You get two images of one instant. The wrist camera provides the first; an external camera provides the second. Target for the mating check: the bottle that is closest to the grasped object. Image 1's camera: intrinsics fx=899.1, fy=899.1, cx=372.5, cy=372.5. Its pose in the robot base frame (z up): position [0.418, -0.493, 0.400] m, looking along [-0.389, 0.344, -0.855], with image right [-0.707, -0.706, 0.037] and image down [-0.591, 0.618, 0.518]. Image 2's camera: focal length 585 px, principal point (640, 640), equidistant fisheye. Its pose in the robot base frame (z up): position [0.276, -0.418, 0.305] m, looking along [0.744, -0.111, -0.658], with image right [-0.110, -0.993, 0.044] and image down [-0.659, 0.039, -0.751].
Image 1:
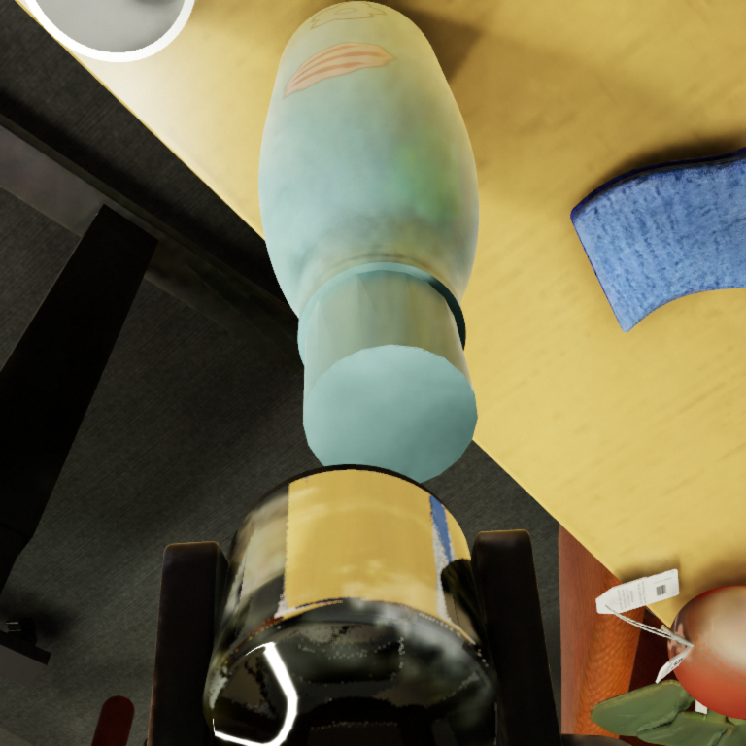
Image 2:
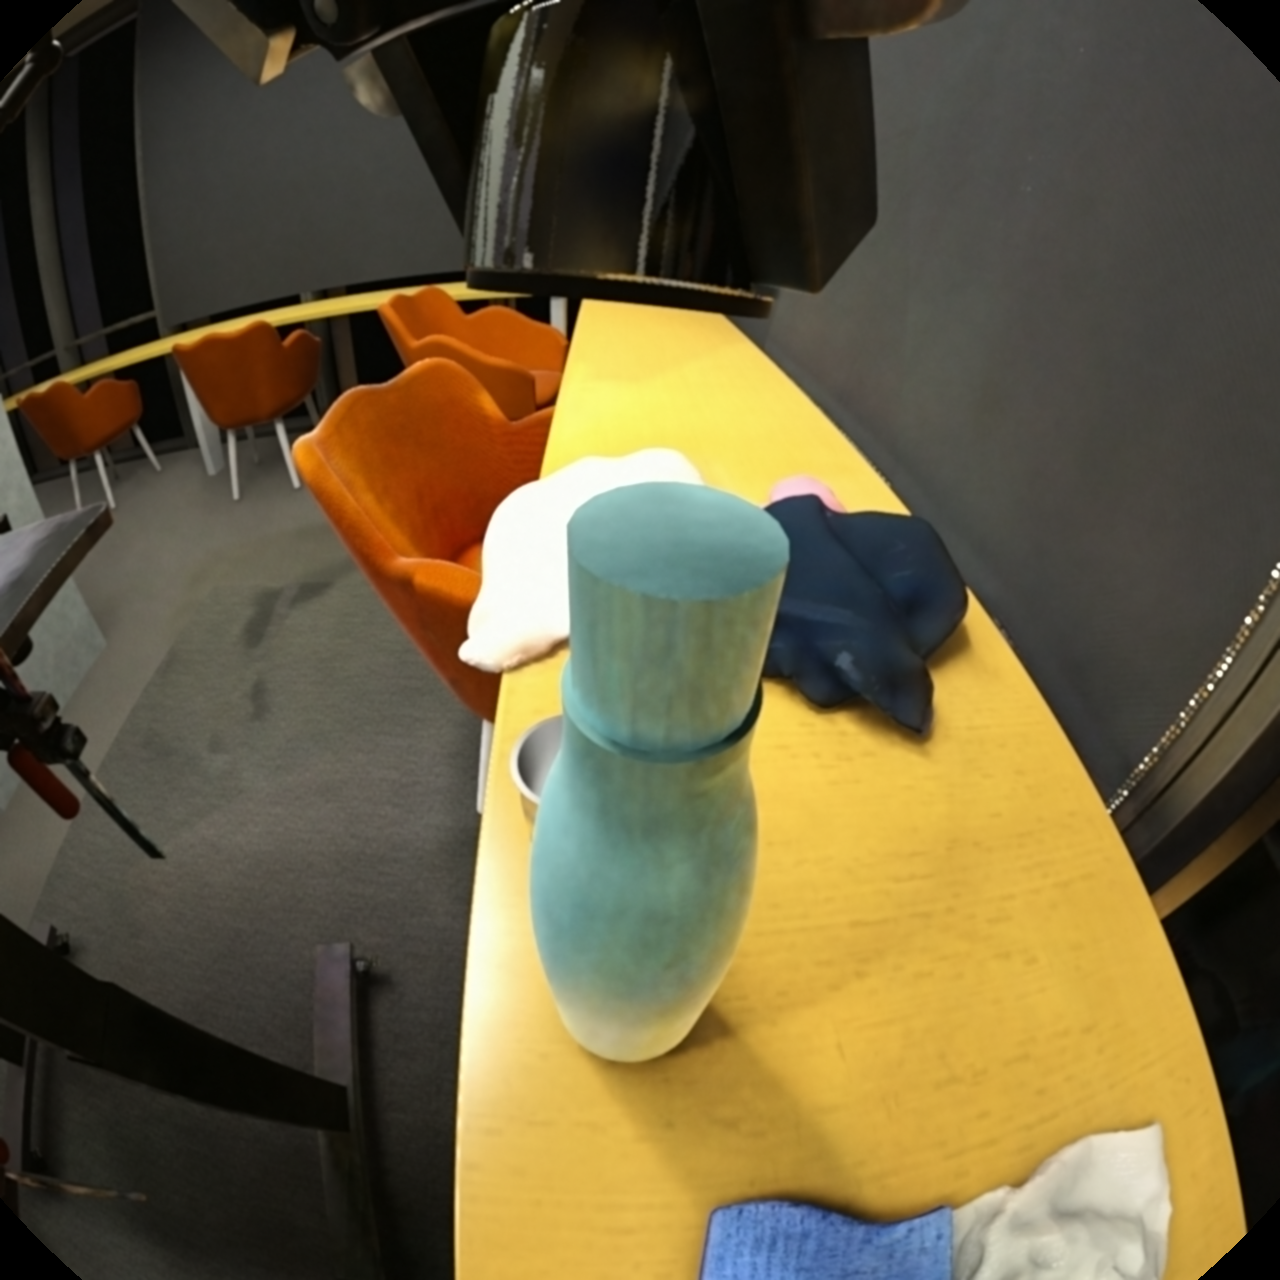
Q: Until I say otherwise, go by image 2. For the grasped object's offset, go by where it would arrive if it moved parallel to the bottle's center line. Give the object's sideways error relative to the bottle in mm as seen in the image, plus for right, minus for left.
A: -10 mm

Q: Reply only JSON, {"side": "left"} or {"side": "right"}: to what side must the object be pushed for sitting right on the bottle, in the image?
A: {"side": "right"}

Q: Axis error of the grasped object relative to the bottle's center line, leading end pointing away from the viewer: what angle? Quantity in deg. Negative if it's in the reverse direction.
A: -4

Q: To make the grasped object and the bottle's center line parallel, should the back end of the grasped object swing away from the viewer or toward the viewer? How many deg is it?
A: Toward, 4°

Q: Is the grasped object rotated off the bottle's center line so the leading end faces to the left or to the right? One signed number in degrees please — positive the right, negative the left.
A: -5

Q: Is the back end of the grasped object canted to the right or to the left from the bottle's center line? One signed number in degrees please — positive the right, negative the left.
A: 5

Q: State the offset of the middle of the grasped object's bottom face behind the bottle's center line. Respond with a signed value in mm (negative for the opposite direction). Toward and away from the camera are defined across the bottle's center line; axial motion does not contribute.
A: 1

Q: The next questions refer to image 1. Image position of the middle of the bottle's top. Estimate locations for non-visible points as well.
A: (391, 421)

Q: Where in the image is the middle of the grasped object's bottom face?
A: (348, 564)

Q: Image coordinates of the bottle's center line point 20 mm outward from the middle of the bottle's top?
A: (397, 490)

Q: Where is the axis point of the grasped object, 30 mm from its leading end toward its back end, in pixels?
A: (356, 711)

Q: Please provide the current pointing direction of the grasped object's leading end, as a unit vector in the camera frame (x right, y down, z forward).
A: [-0.06, -0.42, 0.90]

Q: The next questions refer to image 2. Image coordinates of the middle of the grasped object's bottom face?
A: (618, 296)

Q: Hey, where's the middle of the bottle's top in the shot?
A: (678, 529)

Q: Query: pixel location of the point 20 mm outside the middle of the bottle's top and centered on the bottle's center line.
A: (691, 394)

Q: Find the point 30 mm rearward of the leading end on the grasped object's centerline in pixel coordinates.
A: (650, 67)

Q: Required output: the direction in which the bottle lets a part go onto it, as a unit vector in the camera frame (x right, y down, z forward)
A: [-0.04, 0.75, 0.66]

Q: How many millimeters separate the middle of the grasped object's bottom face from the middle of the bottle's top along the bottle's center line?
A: 32 mm

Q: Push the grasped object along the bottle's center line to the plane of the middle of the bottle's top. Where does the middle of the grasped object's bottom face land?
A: (612, 521)

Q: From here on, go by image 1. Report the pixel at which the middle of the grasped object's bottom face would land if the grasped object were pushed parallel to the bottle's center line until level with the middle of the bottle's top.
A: (346, 443)

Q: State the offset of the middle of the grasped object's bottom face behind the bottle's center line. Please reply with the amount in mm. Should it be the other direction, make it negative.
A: 4

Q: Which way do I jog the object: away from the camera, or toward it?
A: toward

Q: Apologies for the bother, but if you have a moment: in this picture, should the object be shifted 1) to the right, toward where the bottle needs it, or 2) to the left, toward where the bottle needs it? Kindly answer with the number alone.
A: 1

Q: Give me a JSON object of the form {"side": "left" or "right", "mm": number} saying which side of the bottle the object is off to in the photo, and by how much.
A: {"side": "left", "mm": 9}
